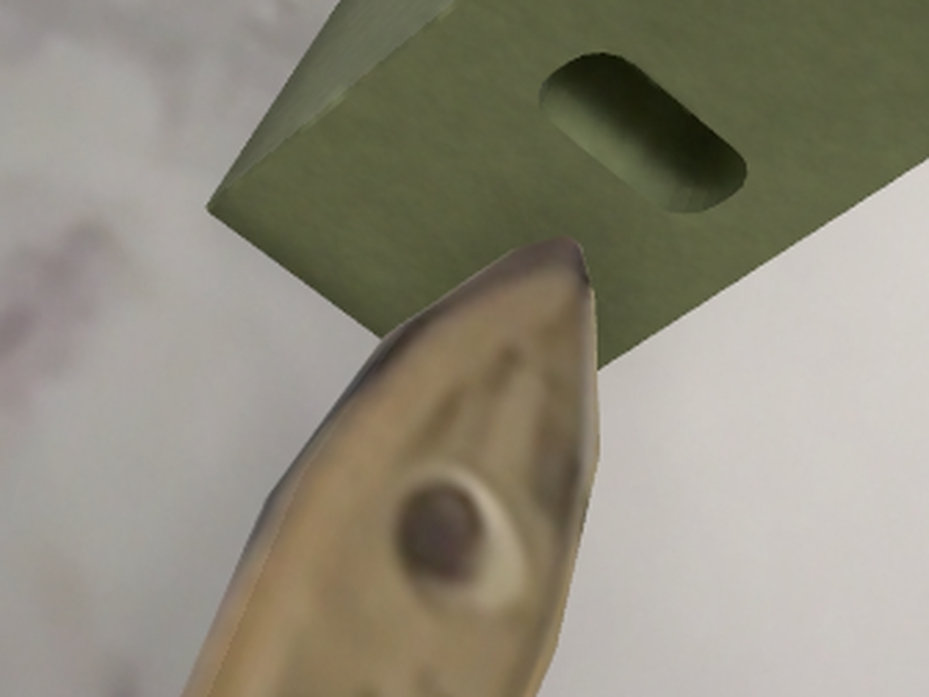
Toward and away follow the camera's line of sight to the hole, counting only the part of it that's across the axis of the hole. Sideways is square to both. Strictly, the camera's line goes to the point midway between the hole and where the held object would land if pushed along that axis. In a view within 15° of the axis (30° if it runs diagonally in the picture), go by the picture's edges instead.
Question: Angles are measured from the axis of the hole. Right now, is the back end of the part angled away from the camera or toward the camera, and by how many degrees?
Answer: Toward the camera, 3 degrees
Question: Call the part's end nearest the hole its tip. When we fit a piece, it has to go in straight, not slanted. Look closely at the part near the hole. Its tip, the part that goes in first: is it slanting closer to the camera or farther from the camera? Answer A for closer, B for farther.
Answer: B
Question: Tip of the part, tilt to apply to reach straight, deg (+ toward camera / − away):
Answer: 3°
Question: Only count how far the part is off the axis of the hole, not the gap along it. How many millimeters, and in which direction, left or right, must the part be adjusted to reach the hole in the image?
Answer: 2.6 mm, right
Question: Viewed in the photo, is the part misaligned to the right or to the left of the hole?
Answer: Left
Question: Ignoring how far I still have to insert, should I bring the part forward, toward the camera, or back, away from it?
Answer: I should bring it forward.
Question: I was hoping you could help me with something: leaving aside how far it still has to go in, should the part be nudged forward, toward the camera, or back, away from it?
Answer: forward
